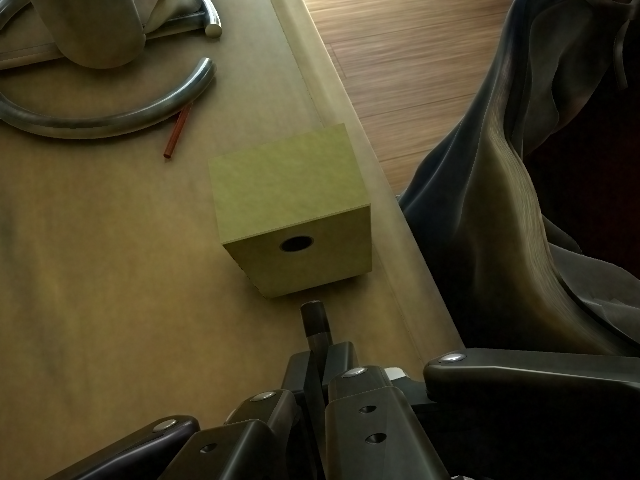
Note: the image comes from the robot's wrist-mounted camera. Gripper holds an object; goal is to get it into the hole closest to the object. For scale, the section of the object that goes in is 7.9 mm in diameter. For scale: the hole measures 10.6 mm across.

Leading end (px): (311, 303)
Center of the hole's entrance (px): (296, 244)
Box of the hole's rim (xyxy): [281, 236, 312, 251]
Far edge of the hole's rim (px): (298, 250)
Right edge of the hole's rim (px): (312, 240)
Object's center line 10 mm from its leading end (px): (318, 334)
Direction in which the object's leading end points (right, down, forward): [-0.24, -0.92, 0.32]
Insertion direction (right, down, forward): [-0.23, -0.88, 0.42]
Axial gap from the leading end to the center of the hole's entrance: 21.1 mm
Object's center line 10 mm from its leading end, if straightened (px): (318, 333)
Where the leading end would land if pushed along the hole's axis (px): (297, 244)
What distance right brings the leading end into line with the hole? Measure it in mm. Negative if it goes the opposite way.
-0.1
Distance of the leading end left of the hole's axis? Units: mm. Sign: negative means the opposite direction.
-0.1
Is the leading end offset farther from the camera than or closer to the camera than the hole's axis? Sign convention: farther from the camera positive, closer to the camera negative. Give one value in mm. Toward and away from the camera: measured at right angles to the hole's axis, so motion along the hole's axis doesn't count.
0.4
